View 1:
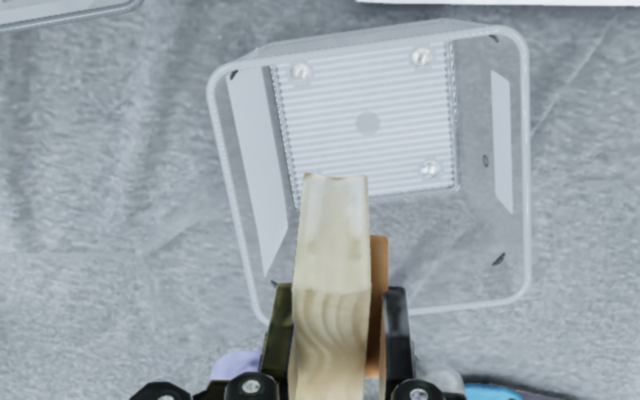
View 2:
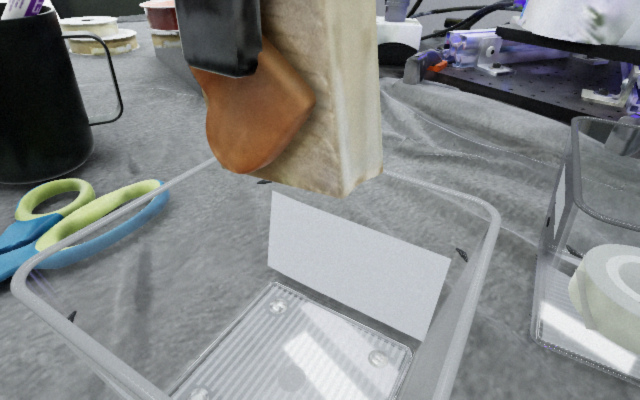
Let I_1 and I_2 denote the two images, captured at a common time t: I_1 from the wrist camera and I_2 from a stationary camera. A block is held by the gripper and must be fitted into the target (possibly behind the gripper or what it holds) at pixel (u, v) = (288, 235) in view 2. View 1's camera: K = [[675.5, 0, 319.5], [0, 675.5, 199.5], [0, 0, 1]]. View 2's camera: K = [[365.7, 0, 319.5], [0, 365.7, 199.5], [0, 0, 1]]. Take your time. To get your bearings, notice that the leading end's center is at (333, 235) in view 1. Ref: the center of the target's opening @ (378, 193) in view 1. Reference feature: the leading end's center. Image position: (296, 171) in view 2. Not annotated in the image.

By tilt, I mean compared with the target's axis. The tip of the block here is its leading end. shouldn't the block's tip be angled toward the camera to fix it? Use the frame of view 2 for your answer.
no

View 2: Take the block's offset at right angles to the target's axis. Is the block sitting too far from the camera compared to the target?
Yes

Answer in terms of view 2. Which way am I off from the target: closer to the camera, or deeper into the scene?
Deeper into the scene.

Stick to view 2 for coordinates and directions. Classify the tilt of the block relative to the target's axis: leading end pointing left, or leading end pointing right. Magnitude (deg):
right, 8°
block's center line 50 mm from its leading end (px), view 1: (328, 355)
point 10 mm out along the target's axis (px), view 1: (380, 206)
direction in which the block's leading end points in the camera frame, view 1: [0.04, -0.60, 0.80]
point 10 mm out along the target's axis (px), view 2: (287, 206)
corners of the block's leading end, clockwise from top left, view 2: (220, 169), (264, 151), (384, 172), (342, 200)
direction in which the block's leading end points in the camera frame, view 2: [0.11, 0.89, 0.43]
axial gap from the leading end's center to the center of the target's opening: 10 mm
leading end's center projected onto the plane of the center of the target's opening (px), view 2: (296, 198)
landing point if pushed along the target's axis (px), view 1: (333, 221)

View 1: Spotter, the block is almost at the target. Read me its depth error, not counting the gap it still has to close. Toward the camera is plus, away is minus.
-9 mm

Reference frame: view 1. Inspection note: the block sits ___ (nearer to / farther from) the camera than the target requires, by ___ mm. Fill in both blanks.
Farther from, 9 mm

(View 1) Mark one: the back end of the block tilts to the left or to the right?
left
